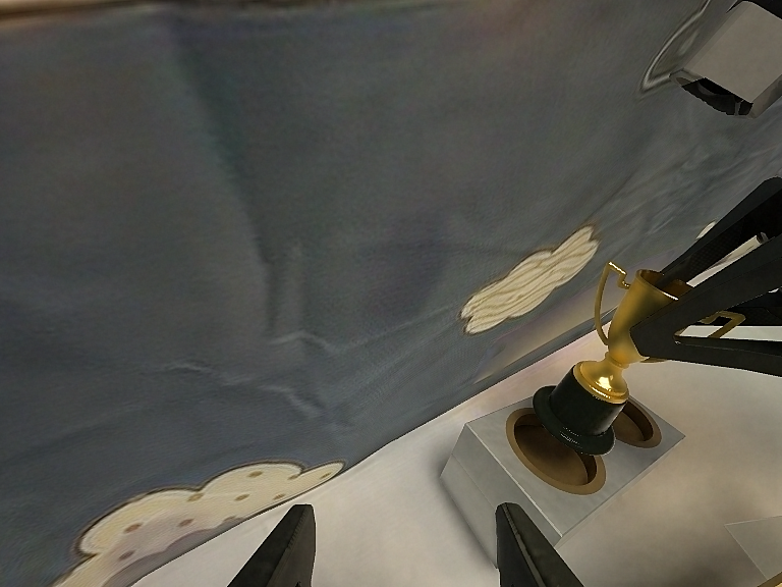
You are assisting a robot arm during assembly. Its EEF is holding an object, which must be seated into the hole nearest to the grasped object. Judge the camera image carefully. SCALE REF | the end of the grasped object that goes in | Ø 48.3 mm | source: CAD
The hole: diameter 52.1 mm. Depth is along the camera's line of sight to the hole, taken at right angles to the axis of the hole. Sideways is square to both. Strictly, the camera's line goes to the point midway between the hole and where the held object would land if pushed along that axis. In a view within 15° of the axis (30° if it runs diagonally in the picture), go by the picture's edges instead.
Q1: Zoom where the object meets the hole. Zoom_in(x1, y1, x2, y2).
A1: zoom_in(410, 210, 720, 520)
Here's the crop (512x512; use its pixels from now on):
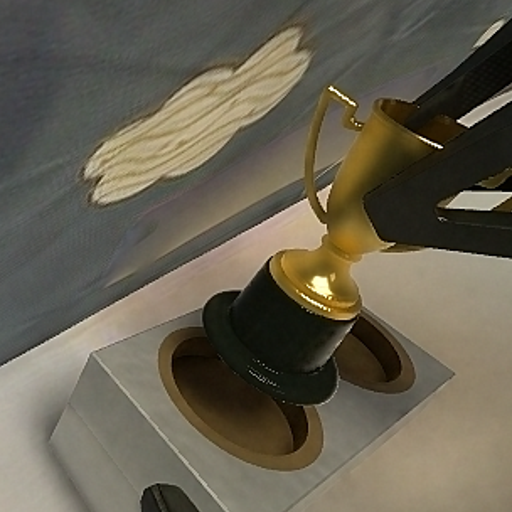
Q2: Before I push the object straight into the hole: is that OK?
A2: No. Tilt the object's rear end 3° to the left, pivoting on its leading end. Then push it straight in.
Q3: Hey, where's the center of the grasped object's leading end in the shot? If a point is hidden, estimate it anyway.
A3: (267, 344)
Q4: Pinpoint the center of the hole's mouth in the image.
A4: (237, 390)
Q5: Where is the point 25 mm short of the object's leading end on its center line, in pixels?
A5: (302, 298)
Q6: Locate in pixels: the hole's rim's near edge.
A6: (211, 429)
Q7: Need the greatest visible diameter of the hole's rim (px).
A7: 160
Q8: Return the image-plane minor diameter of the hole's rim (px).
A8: 86
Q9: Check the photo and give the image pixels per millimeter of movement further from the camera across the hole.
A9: 1.6
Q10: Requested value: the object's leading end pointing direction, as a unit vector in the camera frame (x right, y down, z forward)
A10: [-0.22, 0.82, 0.52]
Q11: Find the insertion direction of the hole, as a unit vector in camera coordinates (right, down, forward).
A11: [-0.21, 0.85, 0.48]
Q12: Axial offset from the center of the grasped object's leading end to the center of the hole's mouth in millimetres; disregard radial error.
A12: 26 mm
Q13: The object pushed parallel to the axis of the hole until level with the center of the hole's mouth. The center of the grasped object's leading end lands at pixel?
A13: (235, 391)
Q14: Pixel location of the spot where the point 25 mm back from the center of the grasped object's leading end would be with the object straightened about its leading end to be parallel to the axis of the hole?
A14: (300, 295)
